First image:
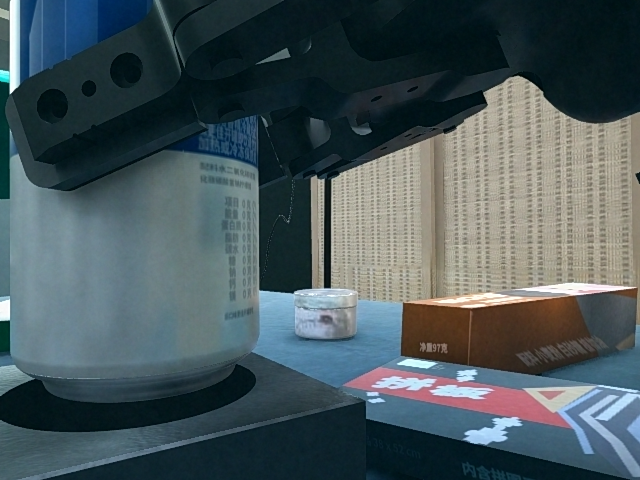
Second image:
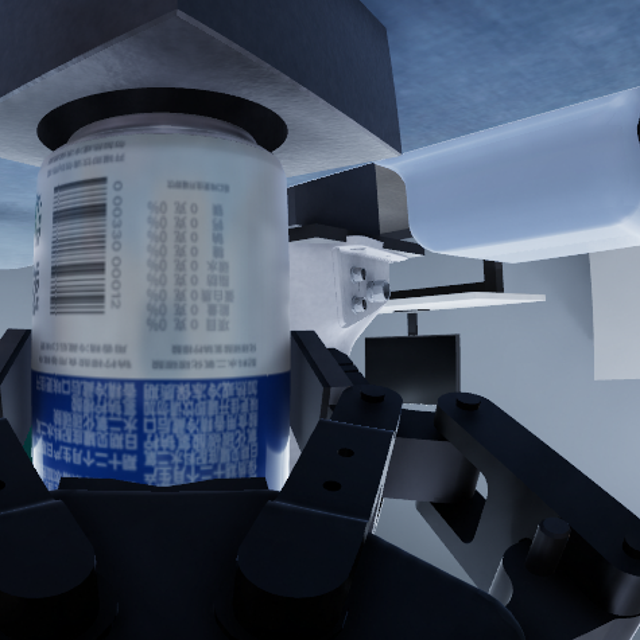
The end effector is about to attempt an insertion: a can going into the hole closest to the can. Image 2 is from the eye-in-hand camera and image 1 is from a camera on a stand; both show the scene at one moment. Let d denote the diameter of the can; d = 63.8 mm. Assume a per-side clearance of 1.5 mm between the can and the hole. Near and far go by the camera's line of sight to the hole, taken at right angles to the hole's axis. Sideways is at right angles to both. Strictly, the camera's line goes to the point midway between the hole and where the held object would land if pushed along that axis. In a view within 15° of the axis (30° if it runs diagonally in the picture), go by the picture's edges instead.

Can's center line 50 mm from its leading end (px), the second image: (161, 338)
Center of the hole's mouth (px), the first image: (136, 385)
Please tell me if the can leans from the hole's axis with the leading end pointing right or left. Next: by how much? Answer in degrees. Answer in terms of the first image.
0°
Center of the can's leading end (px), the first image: (145, 375)
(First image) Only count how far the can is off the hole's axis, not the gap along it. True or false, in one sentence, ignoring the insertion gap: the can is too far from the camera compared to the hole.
False, it is not too far from the camera.
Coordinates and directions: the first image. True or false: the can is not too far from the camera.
True
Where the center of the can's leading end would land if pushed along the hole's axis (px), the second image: (162, 134)
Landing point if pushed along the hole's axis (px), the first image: (145, 385)
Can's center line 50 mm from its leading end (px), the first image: (144, 197)
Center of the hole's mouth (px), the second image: (162, 138)
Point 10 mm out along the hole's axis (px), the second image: (162, 173)
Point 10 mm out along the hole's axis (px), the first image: (136, 349)
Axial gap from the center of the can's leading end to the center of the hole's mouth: 2.9 mm
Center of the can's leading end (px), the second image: (161, 145)
